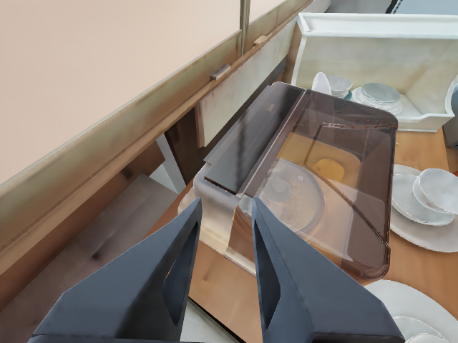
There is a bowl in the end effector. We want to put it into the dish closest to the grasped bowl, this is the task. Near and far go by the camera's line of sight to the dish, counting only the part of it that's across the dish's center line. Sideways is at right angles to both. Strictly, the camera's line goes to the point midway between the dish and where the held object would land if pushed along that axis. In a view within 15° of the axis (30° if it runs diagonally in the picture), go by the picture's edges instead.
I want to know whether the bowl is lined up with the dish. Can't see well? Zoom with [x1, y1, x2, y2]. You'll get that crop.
[348, 150, 458, 260]
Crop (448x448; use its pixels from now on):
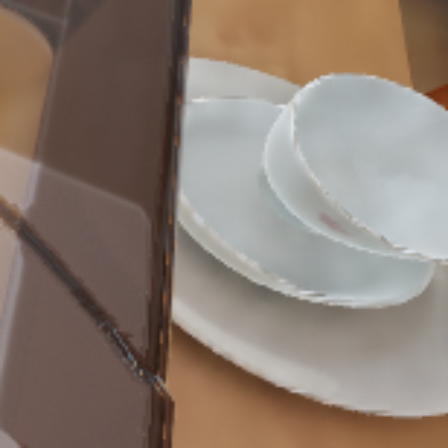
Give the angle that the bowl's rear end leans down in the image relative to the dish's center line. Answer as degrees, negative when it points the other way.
7
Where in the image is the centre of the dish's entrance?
(293,190)
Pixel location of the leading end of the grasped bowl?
(299,194)
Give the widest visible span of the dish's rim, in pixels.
294
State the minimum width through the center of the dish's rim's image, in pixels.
153
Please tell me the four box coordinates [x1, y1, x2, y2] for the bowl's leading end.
[255, 157, 345, 234]
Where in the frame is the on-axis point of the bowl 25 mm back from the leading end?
(340,181)
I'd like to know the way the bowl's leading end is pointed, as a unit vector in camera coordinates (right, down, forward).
[0.00, 0.46, 0.89]
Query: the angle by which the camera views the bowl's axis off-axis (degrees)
51
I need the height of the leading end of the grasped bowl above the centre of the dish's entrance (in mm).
4.7
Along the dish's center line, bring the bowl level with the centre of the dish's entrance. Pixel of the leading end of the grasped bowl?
(293,197)
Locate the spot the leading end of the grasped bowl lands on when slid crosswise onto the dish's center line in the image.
(299,187)
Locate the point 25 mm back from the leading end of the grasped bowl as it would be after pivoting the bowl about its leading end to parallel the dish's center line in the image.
(337,176)
